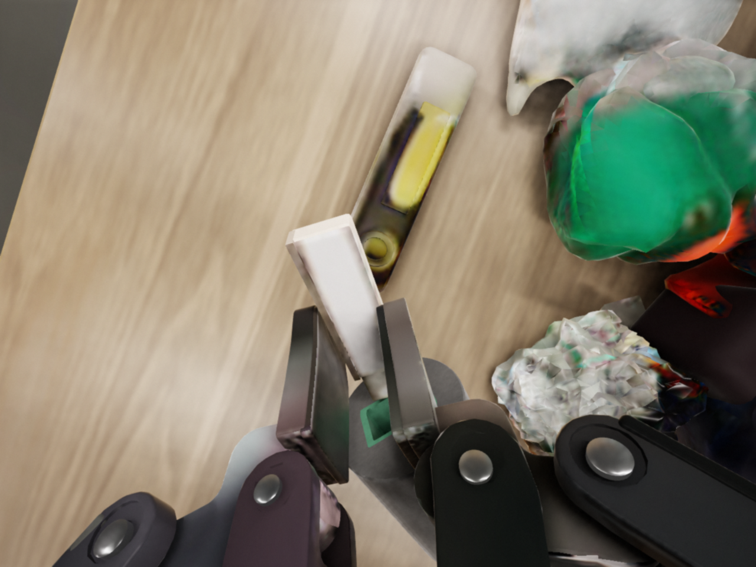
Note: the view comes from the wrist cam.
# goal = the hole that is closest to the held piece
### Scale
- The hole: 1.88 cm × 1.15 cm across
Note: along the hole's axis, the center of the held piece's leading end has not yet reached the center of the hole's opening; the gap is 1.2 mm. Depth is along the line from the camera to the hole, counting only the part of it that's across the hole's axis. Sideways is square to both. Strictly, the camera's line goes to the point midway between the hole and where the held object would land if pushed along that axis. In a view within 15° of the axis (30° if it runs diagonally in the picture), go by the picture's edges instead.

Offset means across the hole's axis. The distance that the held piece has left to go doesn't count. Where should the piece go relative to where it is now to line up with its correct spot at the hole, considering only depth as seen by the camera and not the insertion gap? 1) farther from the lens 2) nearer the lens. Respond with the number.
2

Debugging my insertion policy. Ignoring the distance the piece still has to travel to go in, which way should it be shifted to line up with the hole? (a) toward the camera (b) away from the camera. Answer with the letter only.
a

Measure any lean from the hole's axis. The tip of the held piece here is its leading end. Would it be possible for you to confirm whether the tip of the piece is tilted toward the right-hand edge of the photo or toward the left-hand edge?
It is tilted toward the left-hand edge.

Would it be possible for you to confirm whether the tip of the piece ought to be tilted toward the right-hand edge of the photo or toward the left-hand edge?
It ought to be tilted toward the right-hand edge.

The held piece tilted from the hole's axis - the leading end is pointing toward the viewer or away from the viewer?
away

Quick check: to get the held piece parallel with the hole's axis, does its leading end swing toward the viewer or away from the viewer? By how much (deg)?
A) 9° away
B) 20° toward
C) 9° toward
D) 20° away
C

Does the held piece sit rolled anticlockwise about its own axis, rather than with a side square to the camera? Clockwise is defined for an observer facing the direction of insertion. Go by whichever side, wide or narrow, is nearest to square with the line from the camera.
no

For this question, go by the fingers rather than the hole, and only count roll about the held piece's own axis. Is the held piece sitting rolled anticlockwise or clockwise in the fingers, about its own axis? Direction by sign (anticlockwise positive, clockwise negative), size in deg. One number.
0

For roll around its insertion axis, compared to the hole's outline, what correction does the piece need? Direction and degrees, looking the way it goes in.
Counterclockwise 12°

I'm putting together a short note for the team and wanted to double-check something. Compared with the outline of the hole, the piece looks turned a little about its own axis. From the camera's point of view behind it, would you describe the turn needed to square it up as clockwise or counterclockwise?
Counterclockwise

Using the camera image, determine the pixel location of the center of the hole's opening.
(397, 409)

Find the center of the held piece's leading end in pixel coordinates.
(390, 391)

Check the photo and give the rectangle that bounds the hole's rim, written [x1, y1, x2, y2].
[365, 380, 432, 441]

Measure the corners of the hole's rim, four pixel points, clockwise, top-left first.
(365, 410), (418, 380), (432, 407), (373, 441)

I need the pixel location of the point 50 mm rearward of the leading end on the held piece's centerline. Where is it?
(332, 258)

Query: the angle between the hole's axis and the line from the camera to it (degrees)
44°

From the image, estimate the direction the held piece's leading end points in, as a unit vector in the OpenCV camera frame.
[0.28, 0.78, 0.57]

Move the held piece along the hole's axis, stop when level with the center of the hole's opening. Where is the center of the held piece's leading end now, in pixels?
(391, 393)
